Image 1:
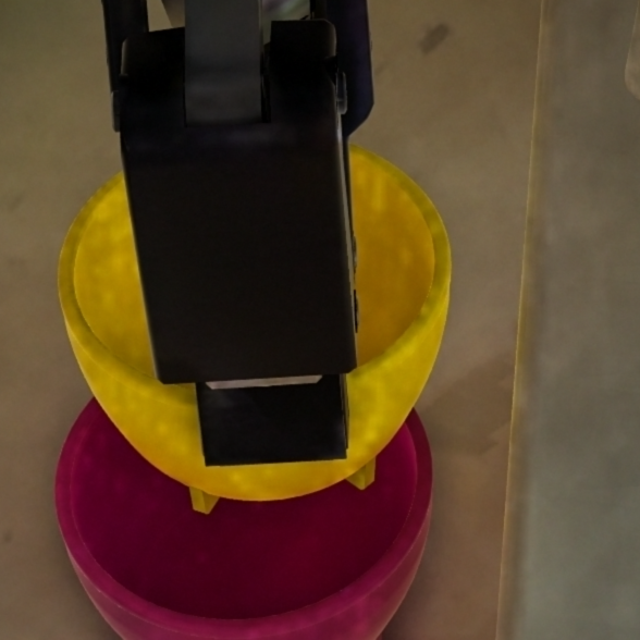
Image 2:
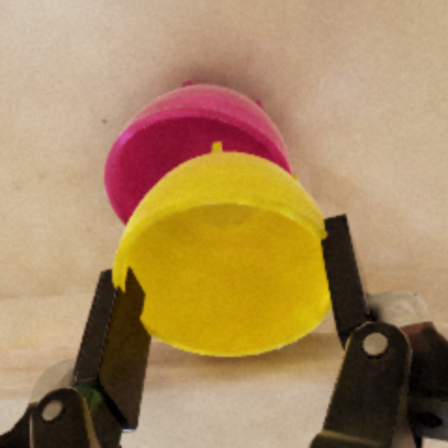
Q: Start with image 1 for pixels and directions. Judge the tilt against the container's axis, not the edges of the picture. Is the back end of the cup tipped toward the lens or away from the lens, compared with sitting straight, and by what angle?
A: Away from the lens, 5°
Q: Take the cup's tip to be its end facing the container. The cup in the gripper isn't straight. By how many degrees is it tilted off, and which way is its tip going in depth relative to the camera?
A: 5°, tip toward the camera
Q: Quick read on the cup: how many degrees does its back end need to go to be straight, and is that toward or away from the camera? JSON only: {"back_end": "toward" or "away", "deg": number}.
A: {"back_end": "toward", "deg": 5}
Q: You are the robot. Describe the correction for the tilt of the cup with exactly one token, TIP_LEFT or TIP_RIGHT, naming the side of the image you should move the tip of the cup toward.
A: TIP_RIGHT
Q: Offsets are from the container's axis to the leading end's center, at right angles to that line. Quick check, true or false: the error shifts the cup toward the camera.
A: False
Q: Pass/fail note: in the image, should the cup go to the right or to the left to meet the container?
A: To the left
